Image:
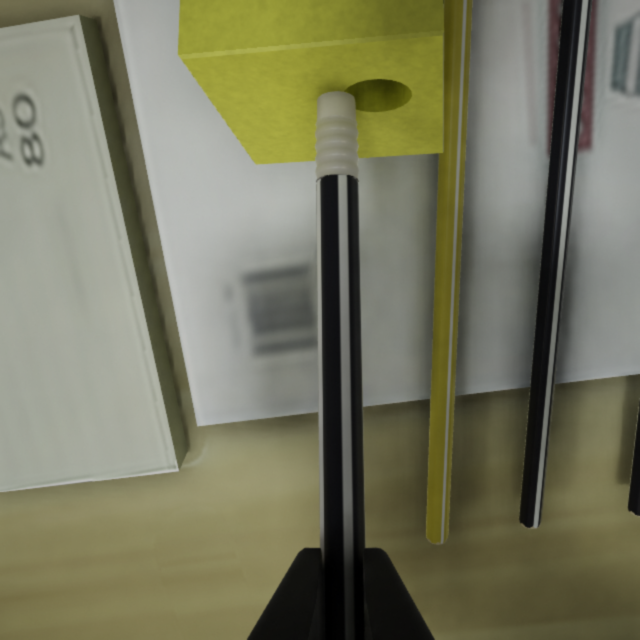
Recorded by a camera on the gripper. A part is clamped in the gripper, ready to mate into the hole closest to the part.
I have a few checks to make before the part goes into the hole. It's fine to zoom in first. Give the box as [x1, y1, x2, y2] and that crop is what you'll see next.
[210, 20, 460, 270]
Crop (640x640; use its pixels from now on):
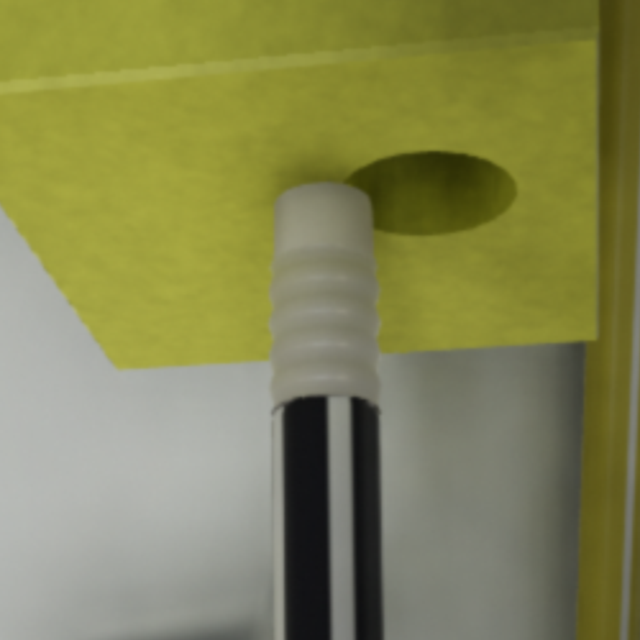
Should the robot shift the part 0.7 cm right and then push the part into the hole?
Yes. It's already straight, so go ahead.
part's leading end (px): [322, 197]
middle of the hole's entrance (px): [427, 195]
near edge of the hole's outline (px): [429, 150]
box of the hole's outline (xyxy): [338, 151, 516, 235]
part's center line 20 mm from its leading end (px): [327, 483]
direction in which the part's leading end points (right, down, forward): [-0.01, -0.99, 0.15]
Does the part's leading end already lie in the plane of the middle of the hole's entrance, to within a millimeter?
yes
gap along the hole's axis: 0.0 cm
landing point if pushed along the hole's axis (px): [322, 192]
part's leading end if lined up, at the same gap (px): [427, 199]
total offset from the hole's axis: 0.7 cm
